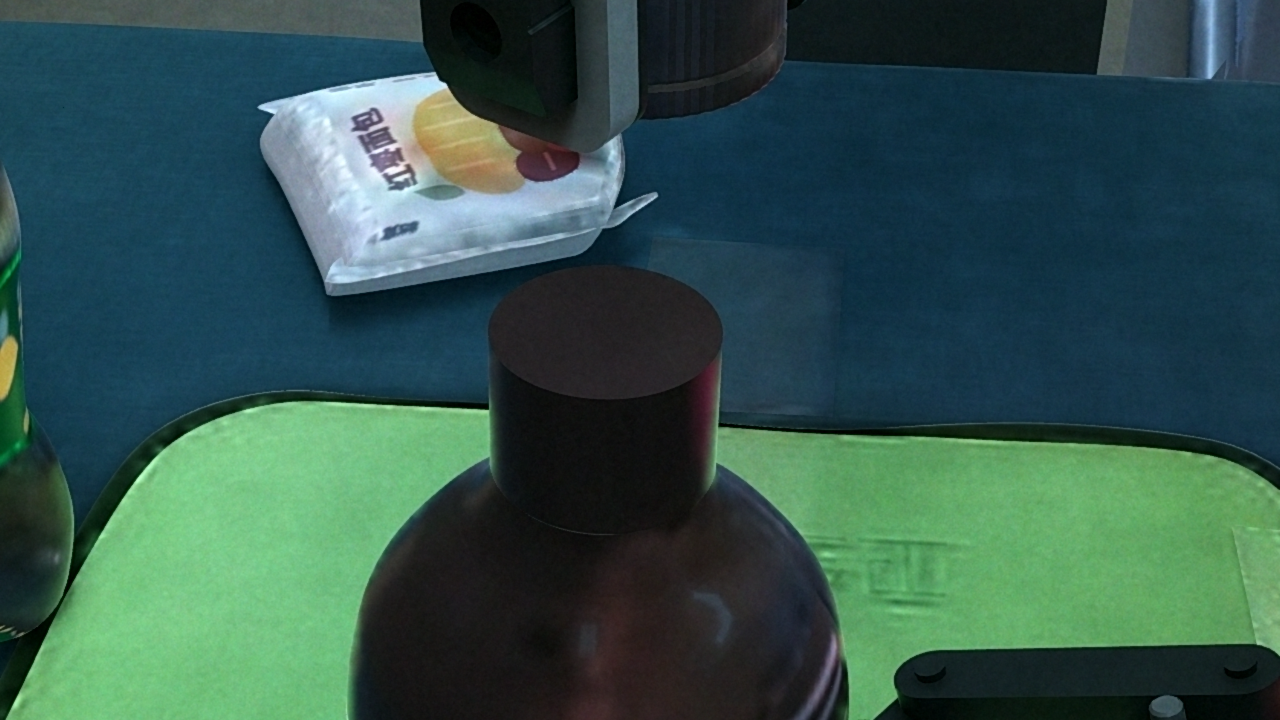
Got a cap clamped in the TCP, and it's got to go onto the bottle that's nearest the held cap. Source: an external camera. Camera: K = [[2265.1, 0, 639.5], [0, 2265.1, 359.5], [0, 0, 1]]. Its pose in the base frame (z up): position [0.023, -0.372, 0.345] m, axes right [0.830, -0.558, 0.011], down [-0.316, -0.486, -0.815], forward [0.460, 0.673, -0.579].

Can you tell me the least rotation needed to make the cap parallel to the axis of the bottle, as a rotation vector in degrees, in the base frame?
[0, 1, 0]

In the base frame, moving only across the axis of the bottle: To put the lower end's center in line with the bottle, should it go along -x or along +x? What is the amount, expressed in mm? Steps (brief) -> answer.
Move right ≈ -3.5 mm, along [0.83, -0.56, 0.00]
Move to the far side ≈ -5.2 mm, along [0.56, 0.83, 0.00]
x: -3.5 × 0.83 + -5.2 × 0.56 = -5.8 mm
Answer: -x, 5.8 mm

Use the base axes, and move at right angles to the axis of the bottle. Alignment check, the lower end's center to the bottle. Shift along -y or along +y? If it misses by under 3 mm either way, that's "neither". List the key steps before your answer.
Move right ≈ -3.5 mm, along [0.83, -0.56, 0.00]
Move to the far side ≈ -5.2 mm, along [0.56, 0.83, 0.00]
y: -3.5 × -0.56 + -5.2 × 0.83 = -2.4 mm
Answer: neither

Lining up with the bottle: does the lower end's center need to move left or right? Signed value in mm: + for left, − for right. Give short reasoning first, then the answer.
Lower end at (638, 51), bottle at (605, 328)
Gap along the axis ≈ 34.1 mm
Pushed straight on, it lands at (635, 304)
Its miss has a component of 29.6 px right
Scale that way ≈ 8.38 px/mm
Offset = 29.6 / 8.38 = 3.5 mm
Answer: 3.5

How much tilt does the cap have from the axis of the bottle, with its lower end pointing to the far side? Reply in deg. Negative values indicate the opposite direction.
1

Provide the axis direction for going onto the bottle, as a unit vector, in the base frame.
[0.00, 0.00, -1.00]

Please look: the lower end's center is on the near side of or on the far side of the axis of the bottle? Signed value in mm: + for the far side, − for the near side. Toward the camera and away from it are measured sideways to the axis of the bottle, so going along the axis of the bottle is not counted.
5.2
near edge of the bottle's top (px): (604, 399)
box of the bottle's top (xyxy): [486, 264, 722, 398]
